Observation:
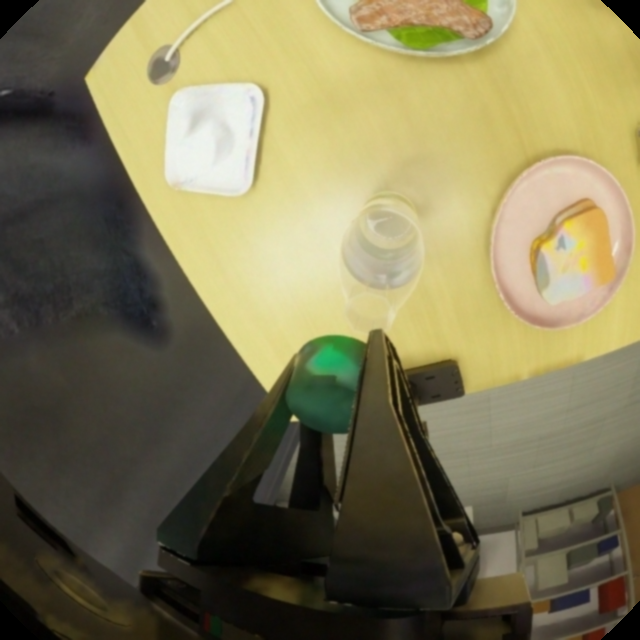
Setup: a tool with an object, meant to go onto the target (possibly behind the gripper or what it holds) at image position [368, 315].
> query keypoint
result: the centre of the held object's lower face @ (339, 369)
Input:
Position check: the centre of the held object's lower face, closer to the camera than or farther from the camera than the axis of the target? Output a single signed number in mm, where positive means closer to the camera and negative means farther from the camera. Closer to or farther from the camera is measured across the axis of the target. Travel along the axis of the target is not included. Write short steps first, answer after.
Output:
Leading end at (339, 369), target at (368, 315)
Gap along the axis ≈ 41.4 mm
Pushed straight on, it lands at (357, 310)
Its miss has a component of 1.5 px closer to the camera
Scale that way ≈ 1.82 px/mm
Offset = 1.5 / 1.82 = 0.8 mm
Answer: 0.8

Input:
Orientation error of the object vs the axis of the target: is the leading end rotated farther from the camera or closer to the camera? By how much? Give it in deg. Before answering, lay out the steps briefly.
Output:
If it were straight, the object would be seen about 44° from end-on
It's seen about 47° from end-on
Its tail end leans 47 - 44 = 3° farther from the camera, so its leading end points closer to the camera
Answer: Closer, 3°

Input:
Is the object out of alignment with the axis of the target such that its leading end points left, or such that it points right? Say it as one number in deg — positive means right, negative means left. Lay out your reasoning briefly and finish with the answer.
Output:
Leading end at (339, 369)
10 mm back along its center line: (335, 391)
If it were straight, that would be at (333, 389)
The difference has a component of 2.6 px right
At about 3.03 px/mm, that's 2.6 / 3.03 = 0.9 mm
Its tail end leans asin(0.9 / 10) = 5° that way, so its leading end points left
Answer: -5

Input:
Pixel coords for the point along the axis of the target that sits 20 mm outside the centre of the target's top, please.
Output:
(362, 340)

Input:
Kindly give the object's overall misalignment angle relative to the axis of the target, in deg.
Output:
6°
